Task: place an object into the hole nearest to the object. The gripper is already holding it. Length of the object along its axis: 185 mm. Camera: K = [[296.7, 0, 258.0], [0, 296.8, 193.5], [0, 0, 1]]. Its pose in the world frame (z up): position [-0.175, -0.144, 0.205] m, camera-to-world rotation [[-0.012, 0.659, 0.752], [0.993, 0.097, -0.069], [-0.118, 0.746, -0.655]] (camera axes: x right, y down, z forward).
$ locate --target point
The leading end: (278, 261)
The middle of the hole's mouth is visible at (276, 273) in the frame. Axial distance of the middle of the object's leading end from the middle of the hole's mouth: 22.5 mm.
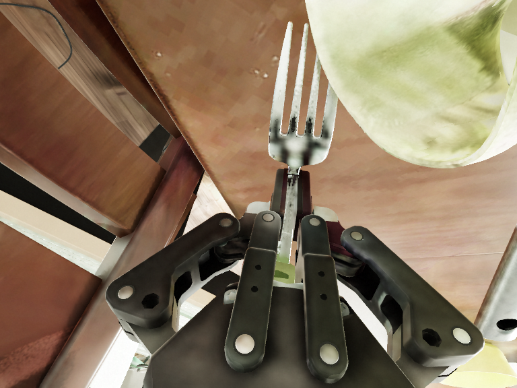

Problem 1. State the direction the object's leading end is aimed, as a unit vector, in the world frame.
[1.00, -0.01, -0.07]

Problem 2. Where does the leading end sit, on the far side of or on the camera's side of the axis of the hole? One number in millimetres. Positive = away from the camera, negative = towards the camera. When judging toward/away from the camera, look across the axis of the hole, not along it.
0.1

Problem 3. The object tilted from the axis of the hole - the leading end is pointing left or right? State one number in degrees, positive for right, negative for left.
-1

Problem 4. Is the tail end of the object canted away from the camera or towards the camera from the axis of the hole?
towards

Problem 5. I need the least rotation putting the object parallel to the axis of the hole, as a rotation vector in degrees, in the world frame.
[0, -4, 0]
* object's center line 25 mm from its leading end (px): (280, 247)
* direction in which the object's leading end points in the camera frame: [-0.01, 0.60, 0.80]
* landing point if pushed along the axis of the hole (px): (277, 273)
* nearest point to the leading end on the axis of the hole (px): (278, 261)
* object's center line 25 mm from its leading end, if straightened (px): (280, 245)
